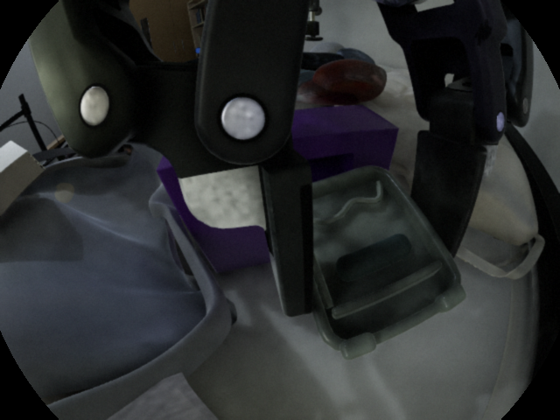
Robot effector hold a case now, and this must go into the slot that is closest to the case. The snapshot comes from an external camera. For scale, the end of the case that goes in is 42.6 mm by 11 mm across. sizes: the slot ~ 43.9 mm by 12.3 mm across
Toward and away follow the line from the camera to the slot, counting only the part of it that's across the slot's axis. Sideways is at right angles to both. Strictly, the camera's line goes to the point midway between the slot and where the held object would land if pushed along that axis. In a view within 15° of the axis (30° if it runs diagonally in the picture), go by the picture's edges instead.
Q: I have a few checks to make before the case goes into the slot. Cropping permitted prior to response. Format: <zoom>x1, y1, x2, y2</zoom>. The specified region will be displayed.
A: <zoom>170, 90, 460, 380</zoom>
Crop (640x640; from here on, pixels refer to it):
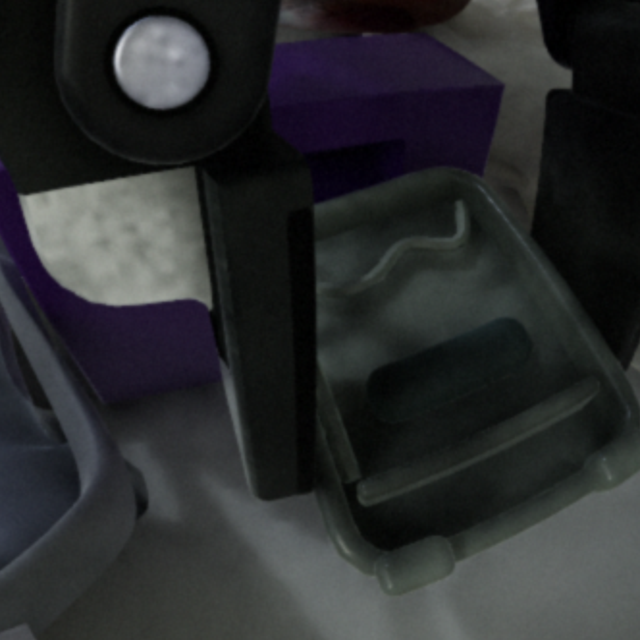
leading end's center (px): (355, 211)
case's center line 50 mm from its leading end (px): (494, 491)
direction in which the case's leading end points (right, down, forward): [-0.22, -0.73, 0.65]
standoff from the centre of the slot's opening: 8.6 mm
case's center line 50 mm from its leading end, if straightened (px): (502, 484)
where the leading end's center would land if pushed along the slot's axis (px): (338, 183)
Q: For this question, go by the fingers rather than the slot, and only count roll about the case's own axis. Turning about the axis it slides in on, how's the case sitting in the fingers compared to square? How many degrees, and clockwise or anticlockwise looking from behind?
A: 11 degrees anticlockwise
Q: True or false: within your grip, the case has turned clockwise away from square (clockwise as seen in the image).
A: False
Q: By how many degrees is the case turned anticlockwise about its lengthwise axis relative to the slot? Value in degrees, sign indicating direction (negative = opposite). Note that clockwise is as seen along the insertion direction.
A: 11
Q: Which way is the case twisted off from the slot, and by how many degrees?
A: Counterclockwise, 11°
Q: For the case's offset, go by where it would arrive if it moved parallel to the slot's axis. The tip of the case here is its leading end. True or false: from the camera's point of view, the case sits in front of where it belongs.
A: False
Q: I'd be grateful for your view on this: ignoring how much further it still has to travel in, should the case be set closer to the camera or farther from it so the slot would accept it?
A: closer
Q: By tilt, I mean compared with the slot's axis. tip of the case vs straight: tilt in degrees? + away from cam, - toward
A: -4°
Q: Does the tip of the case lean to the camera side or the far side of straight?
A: It leans to the camera side, by 4°.
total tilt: 4°
